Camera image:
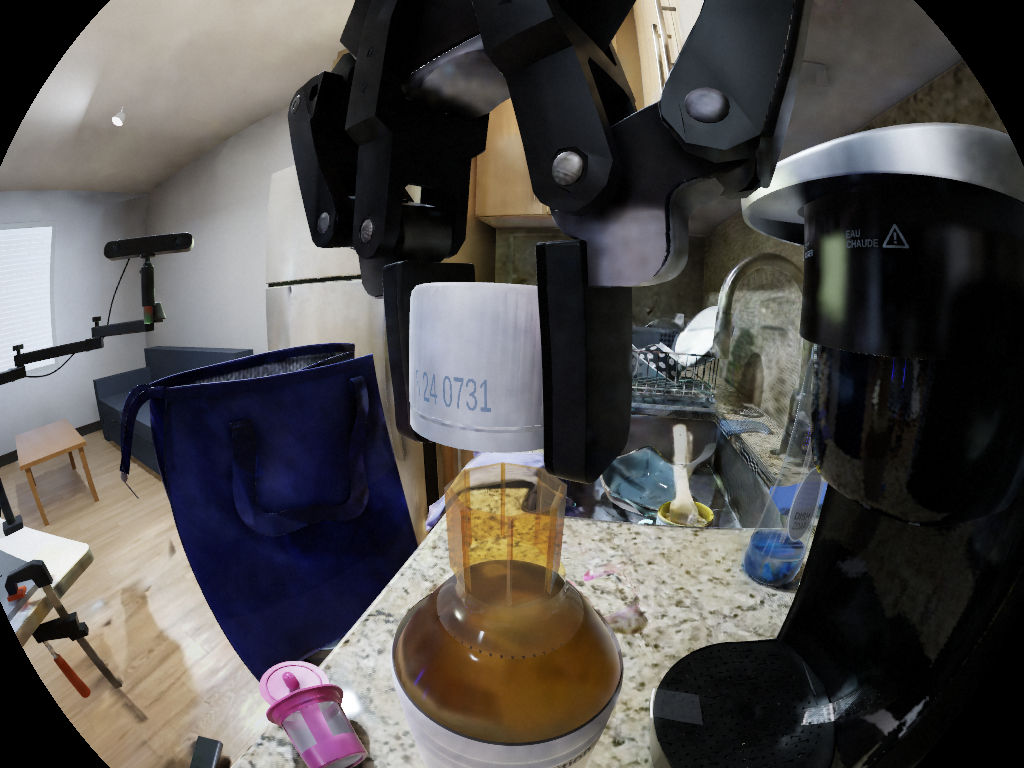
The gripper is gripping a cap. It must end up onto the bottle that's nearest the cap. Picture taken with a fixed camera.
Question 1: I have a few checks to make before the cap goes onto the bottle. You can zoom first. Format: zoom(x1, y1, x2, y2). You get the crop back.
zoom(320, 280, 730, 690)
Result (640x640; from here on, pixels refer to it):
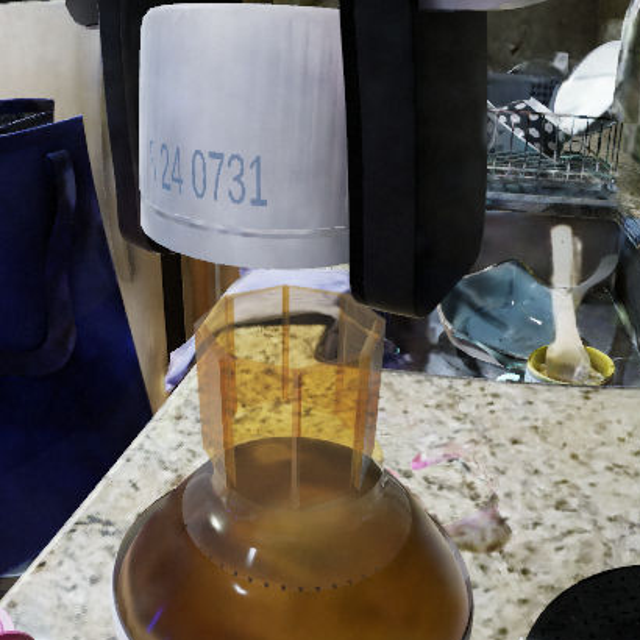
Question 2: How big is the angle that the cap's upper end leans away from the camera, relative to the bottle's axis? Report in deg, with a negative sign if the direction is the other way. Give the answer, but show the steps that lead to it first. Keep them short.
If it were straight, the cap would be seen about 71° from end-on
It's seen about 72° from end-on
Its upper end leans 72 - 71 = 1° away from the camera, so its leading end points towards the camera
=> +1
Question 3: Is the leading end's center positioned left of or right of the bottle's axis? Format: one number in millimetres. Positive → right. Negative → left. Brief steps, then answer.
Leading end at (269,222), bottle at (290,322)
Gap along the axis ≈ 15.5 mm
Pushed straight on, it lands at (269,335)
Its miss has a component of 21.4 px left
Scale that way ≈ 7.63 px/mm
Offset = 21.4 / 7.63 = 2.8 mm
=> -2.8
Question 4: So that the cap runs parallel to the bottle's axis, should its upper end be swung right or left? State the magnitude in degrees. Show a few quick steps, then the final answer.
Leading end at (269,222)
20 mm back along its center line: (277,52)
If it were straight, that would be at (271,52)
The difference has a component of 6.0 px right
At about 8.85 px/mm, that's 6.0 / 8.85 = 0.7 mm
Its upper end leans asin(0.7 / 20) = 2° that way, so its leading end points left
=> 2 deg left
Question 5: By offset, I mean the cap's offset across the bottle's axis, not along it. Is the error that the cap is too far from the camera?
No
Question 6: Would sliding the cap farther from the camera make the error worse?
No
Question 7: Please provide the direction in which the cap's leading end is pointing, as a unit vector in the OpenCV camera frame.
[-0.05, 0.98, 0.20]
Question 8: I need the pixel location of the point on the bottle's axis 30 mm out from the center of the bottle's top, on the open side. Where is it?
(294,97)
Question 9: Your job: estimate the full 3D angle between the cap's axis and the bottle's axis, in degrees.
2
